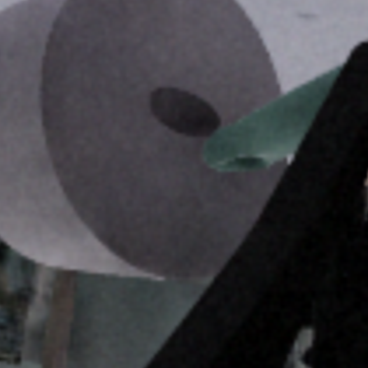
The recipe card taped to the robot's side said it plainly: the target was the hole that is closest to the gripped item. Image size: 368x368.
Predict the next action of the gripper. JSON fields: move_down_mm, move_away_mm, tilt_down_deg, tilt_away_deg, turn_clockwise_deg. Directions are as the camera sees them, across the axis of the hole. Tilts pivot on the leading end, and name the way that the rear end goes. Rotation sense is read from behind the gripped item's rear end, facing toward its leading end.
{"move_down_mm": -10.5, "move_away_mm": 2.9, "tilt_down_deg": 13, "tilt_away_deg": -7, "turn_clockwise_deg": 0}
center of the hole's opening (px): (186, 113)
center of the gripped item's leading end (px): (210, 162)
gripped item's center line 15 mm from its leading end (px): (269, 136)
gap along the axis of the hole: 7.1 mm
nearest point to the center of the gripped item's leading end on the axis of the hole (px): (210, 108)
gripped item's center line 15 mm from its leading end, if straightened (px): (269, 154)
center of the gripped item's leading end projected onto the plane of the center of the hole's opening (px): (186, 165)
